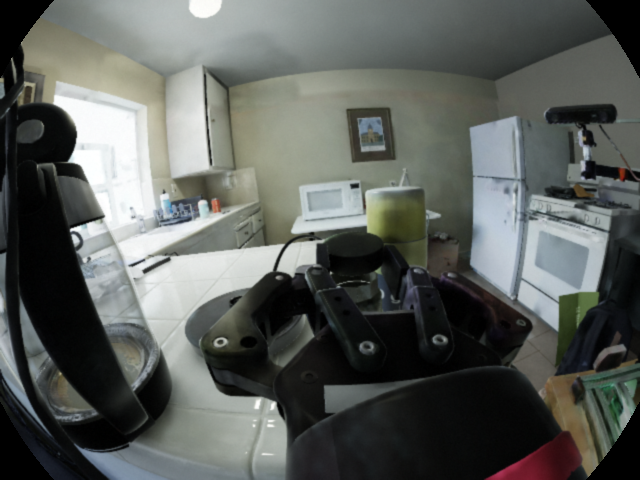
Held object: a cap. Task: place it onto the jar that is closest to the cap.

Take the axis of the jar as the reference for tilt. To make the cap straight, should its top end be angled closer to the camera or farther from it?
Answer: It should be angled farther from the camera.
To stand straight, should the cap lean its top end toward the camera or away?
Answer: away
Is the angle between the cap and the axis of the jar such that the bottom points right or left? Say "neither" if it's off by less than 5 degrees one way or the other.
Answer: neither
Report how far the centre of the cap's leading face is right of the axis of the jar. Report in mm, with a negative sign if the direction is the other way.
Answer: 1.5
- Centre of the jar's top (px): (352, 276)
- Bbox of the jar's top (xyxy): [326, 267, 377, 288]
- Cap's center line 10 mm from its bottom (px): (352, 248)
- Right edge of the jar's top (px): (378, 274)
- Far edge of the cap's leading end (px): (352, 247)
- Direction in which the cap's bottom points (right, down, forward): [0.11, 0.91, 0.40]
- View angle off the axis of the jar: 66 degrees
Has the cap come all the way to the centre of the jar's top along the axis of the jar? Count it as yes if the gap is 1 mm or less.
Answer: No
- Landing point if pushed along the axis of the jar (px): (354, 275)
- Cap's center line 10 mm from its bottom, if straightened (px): (352, 247)
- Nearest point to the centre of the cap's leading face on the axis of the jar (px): (351, 261)
